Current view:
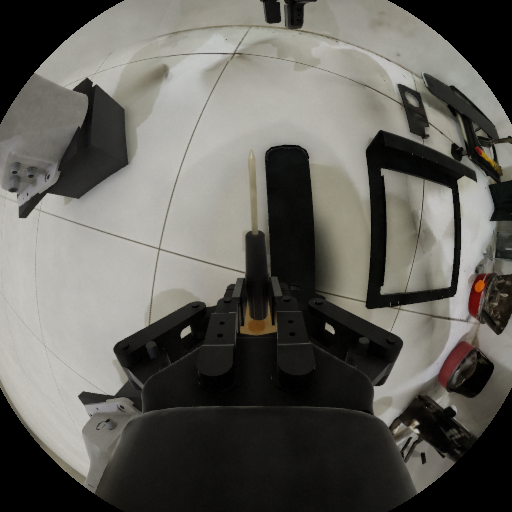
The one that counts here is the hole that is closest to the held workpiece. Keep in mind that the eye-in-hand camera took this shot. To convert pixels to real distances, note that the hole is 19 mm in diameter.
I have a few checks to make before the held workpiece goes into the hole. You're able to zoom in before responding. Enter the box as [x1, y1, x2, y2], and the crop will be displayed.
[210, 230, 330, 350]
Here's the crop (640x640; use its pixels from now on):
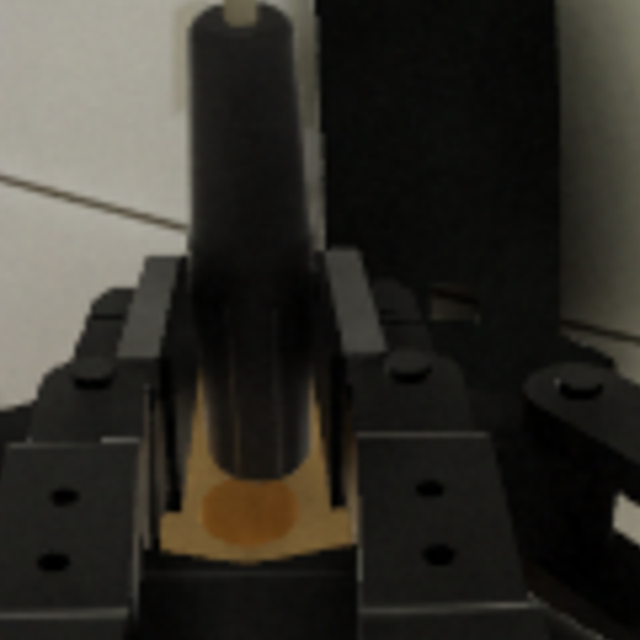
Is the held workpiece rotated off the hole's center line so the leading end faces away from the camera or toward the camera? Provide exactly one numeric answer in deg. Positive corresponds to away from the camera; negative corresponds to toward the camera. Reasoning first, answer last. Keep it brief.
Leading end at (259,451)
50 mm back along its center line: (249,223)
If it were straight, that would be at (248,197)
The difference has a component of 23.1 px toward the camera
At about 3.5 px/mm, that's 23.1 / 3.5 = 6.6 mm
Its tail end leans asin(6.6 / 50) = 8° that way, so its leading end points away from the camera
So: 8
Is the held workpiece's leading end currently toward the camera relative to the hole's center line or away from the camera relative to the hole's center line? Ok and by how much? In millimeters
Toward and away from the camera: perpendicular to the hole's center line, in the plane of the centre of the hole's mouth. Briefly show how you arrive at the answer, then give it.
Leading end at (259,451), hole at (249,510)
Gap along the axis ≈ 20.9 mm
Pushed straight in, it lands at (263,533)
Its miss has a component of 24.3 px toward the camera
Scale that way ≈ 3.85 px/mm
Offset = 24.3 / 3.85 = 6.3 mm
So: toward, 6.3 mm
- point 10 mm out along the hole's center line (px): (247,472)
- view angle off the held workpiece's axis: 39°
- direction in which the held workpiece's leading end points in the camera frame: [0.04, 0.83, 0.55]
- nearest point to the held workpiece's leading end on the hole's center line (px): (244,428)
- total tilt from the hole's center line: 8°
